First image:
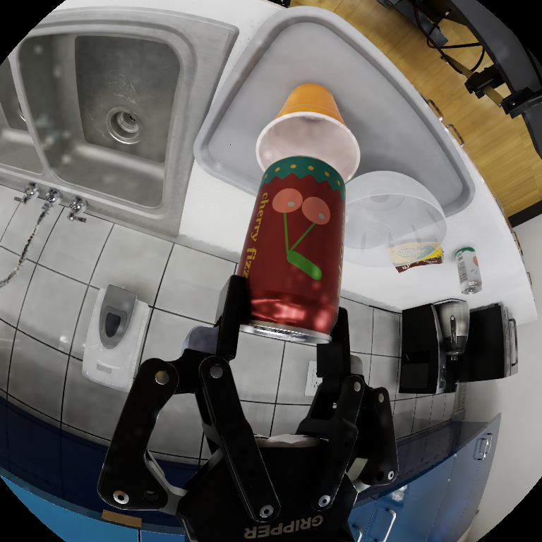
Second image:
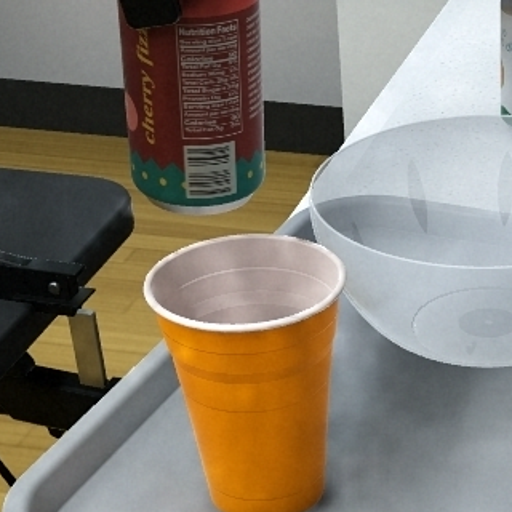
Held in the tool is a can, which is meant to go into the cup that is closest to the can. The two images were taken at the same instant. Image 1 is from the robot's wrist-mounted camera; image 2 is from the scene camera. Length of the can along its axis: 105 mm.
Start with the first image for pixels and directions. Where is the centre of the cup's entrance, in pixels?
(307, 158)
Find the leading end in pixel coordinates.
(304, 179)
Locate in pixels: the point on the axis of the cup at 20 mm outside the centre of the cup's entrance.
(306, 172)
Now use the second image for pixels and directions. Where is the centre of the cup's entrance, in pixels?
(245, 277)
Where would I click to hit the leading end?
(199, 192)
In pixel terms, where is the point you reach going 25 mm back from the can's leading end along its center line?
(196, 139)
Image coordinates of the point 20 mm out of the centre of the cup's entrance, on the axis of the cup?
(241, 238)
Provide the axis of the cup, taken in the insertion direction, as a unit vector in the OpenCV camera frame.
[-0.01, 0.83, 0.56]
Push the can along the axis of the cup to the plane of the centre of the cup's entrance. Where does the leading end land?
(210, 283)
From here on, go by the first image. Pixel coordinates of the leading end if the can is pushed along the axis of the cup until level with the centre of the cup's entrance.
(307, 143)
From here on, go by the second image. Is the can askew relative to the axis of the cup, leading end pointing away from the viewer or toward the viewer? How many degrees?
1.7° away
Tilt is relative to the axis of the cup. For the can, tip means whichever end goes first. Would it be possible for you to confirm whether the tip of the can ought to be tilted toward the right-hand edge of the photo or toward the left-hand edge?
It ought to be tilted toward the right-hand edge.
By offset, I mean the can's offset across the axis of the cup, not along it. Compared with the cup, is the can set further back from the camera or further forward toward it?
Further forward
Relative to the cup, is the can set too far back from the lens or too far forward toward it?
Too far forward toward the lens, 2.2 mm.
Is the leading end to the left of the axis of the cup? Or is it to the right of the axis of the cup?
left
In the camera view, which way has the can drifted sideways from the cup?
To the left
